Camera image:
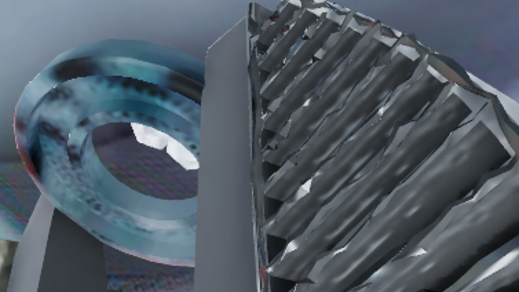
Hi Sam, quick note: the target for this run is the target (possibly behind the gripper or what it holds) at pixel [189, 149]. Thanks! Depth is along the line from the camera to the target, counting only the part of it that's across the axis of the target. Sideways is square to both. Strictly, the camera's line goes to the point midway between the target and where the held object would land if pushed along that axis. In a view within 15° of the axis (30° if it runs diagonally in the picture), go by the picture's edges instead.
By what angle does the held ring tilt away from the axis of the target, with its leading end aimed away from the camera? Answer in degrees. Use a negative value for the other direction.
-10.6
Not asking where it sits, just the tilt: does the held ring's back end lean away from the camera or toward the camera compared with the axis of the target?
Away
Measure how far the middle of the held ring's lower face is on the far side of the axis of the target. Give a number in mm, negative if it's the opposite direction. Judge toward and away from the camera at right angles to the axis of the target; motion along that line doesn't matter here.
0.0
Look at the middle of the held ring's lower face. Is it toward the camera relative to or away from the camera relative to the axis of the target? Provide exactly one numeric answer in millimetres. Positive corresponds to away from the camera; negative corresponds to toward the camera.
0.0
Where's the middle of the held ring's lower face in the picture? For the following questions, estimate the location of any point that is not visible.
[152, 154]
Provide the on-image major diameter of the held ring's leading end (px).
275 px
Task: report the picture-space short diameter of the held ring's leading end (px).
182 px
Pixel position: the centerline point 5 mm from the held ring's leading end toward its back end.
[142, 174]
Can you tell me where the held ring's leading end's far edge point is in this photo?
[111, 219]
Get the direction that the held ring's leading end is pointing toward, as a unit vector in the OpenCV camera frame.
[0.34, -0.66, 0.67]
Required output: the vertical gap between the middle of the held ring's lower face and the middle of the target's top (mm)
7.2 mm
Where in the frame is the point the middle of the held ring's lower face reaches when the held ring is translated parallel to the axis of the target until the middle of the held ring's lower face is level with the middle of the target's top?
[165, 134]
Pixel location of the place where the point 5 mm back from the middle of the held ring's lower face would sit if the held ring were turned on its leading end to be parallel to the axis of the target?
[141, 169]
